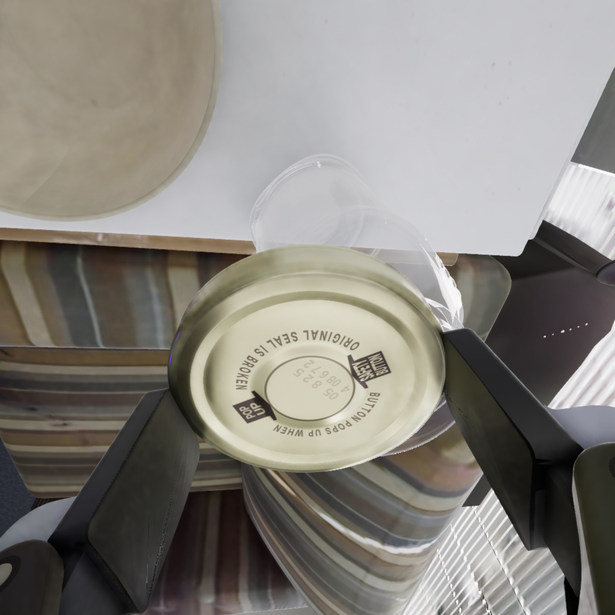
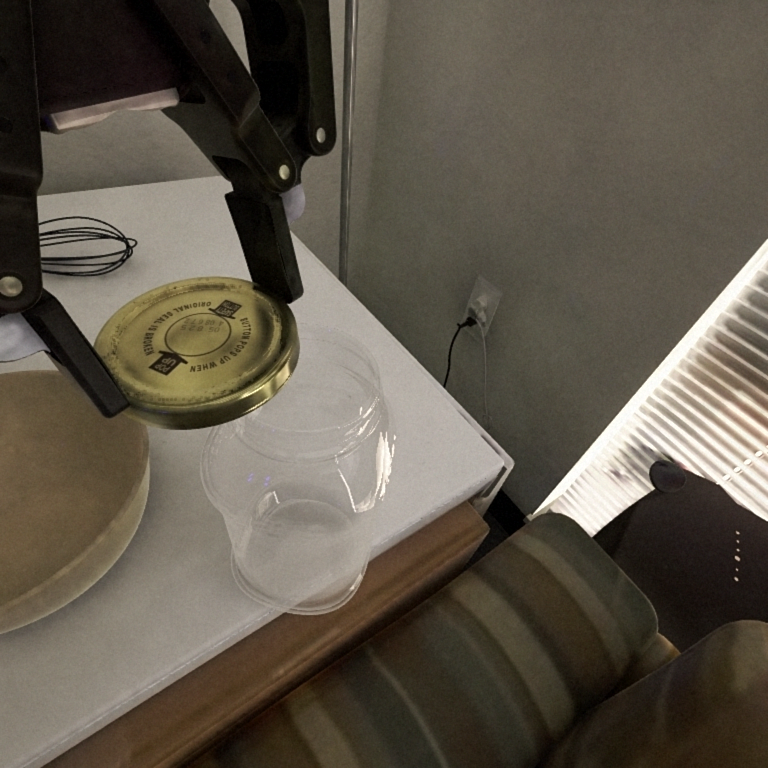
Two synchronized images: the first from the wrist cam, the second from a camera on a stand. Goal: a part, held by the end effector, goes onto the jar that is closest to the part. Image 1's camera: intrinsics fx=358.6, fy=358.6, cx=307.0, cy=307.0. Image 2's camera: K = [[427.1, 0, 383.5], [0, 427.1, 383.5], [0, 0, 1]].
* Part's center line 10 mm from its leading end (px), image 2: (198, 332)
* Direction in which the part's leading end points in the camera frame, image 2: [-0.06, 0.65, 0.76]
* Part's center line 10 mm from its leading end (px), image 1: (310, 391)
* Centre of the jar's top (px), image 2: (305, 370)
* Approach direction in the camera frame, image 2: [-0.13, 0.68, 0.72]
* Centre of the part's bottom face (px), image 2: (205, 353)
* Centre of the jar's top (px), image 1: (391, 402)
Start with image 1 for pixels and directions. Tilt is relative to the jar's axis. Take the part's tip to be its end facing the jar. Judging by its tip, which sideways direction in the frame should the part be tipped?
Left
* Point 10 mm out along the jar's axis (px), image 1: (402, 428)
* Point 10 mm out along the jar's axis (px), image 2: (304, 351)
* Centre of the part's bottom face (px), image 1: (308, 363)
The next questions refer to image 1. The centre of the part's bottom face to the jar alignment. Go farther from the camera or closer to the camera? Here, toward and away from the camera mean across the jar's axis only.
Farther
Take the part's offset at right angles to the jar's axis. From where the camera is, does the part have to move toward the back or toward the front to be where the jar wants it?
back
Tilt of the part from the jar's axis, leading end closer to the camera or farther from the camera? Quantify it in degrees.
2° farther
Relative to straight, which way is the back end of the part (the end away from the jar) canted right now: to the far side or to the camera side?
Camera side
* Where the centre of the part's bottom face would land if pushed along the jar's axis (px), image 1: (306, 352)
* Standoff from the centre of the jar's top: 4.5 mm
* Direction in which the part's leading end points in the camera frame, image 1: [-0.03, -0.54, 0.84]
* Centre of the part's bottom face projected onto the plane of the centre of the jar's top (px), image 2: (207, 362)
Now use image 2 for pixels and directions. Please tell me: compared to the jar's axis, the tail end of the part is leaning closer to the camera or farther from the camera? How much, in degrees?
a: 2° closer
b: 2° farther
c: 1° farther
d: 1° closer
a
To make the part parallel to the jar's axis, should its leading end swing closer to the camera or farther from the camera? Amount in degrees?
2° closer
